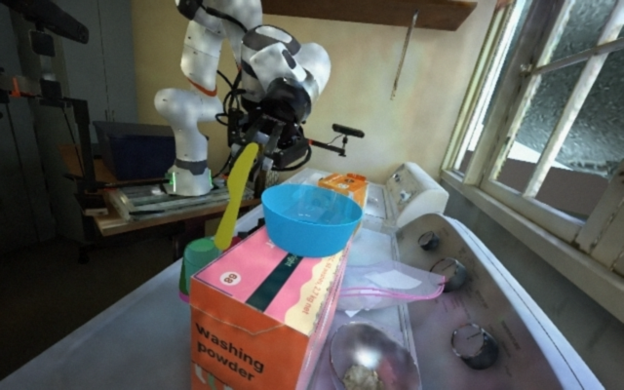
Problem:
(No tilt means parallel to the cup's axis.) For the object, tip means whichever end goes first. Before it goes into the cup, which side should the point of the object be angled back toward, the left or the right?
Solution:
It should be angled back toward the right.
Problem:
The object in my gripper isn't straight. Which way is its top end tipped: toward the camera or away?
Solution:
Toward the camera.
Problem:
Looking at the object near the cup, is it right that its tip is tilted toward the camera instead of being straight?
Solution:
No
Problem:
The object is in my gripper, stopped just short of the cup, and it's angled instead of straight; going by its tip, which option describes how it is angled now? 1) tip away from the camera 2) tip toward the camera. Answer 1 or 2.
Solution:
1
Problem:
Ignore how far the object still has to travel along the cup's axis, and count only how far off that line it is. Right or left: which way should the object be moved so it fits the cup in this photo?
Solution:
left
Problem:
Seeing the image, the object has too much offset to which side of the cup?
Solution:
The right
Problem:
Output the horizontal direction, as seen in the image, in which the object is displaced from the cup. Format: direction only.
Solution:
right
